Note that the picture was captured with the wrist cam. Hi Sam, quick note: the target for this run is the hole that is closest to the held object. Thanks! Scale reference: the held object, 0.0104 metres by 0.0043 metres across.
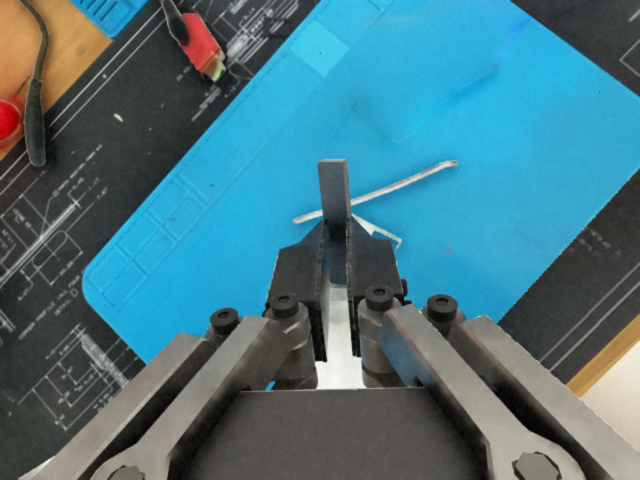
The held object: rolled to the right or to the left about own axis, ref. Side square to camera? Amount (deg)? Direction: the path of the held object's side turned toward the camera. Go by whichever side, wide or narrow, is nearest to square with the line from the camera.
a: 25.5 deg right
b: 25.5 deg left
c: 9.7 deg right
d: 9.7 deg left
b

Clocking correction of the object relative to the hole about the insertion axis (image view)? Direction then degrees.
CCW 19.2 deg

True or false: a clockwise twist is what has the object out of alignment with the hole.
True

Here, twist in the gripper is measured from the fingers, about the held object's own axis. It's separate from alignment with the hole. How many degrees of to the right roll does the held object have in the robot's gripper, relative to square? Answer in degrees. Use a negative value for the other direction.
-22.7

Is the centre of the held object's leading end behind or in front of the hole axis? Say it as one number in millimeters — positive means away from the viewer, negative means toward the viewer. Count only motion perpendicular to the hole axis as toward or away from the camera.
4.9

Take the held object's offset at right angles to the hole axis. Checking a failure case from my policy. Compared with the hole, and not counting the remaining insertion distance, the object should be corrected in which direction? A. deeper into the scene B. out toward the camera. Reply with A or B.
B

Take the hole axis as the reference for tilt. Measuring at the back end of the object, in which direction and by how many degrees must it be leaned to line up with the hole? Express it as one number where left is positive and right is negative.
-3.4°

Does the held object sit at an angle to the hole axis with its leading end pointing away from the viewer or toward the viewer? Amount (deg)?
0.6 deg away

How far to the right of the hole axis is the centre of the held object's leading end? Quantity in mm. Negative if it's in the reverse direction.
2.6

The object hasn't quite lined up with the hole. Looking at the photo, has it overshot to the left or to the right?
It has overshot to the right.

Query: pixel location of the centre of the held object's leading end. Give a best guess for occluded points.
[343, 282]

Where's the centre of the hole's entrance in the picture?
[337, 294]

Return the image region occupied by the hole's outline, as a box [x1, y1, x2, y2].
[316, 288, 357, 301]

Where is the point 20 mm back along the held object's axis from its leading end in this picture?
[339, 237]

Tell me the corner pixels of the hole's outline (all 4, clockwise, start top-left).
[319, 288], [357, 288], [356, 301], [316, 300]

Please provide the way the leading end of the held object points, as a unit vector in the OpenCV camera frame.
[0.11, 0.90, 0.43]

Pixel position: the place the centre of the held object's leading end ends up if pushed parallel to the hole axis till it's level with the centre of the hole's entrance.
[343, 287]

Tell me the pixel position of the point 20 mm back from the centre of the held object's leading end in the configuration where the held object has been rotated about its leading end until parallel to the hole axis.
[342, 236]

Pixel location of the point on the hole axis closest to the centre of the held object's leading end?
[337, 289]
